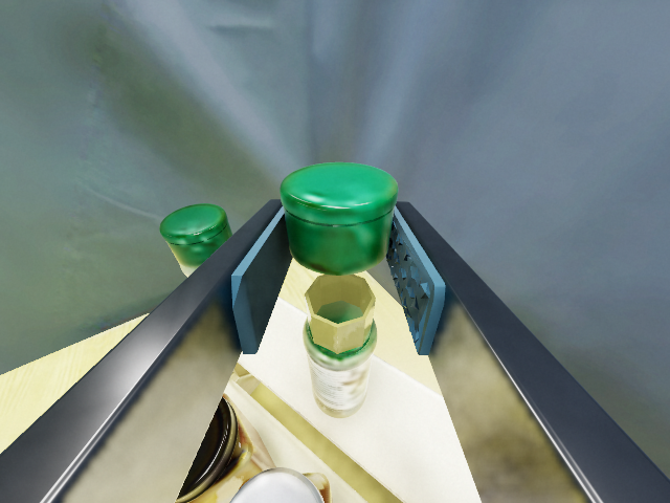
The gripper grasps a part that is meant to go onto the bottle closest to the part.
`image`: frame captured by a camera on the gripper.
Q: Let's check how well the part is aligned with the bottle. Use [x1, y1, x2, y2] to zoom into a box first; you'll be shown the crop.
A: [240, 150, 470, 380]
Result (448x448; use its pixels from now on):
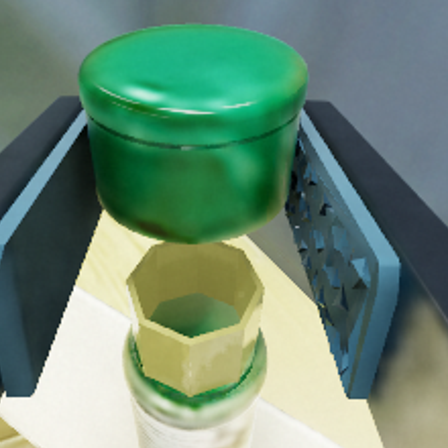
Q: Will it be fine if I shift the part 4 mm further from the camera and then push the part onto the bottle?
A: Not yet. That move goes the wrong way. Swing the part's upper end 4° nearer to the camera, pivoting on its leading end. Move the part 4 mm nearer to the camera. Then push it straight on.
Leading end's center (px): (192, 181)
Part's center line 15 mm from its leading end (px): (192, 106)
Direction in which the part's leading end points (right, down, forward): [0.01, 0.79, 0.61]
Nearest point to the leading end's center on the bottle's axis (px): (193, 195)
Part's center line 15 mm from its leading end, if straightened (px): (191, 109)
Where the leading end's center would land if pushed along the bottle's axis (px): (193, 269)
